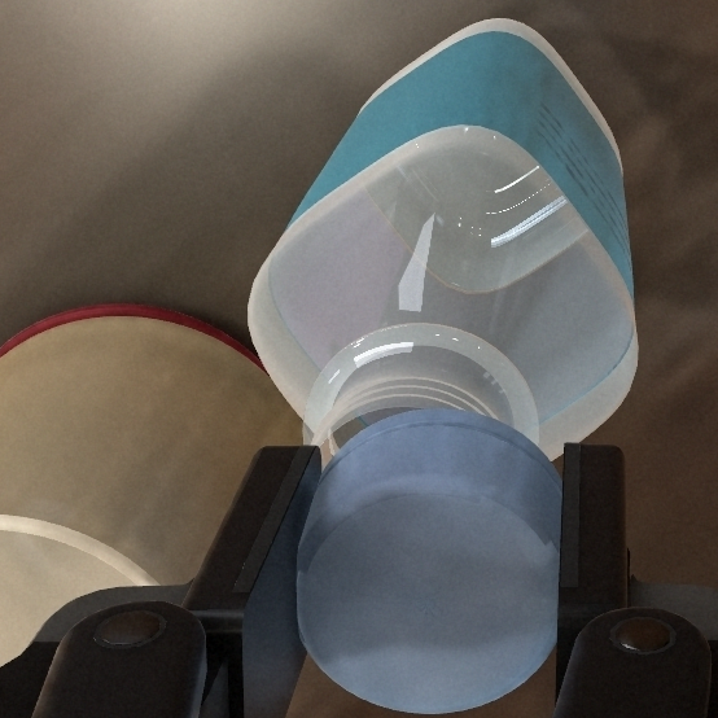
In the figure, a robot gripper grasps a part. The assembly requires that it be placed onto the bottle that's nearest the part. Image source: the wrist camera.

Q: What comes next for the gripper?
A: Move the part 5 mm left and 3 mm away from the camera. Then slide it straight on.

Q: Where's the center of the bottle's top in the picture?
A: (406, 495)

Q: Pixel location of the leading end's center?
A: (441, 522)

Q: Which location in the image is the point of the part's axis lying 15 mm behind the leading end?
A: (429, 599)

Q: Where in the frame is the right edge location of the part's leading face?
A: (569, 545)

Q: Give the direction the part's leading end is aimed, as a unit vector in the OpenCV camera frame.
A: [-0.05, -0.29, 0.96]

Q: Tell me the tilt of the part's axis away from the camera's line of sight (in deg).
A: 33°

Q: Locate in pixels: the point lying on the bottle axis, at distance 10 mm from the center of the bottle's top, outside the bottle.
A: (395, 539)

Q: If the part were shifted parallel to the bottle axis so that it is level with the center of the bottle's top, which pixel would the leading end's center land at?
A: (449, 481)

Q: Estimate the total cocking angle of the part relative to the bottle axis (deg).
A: 1°
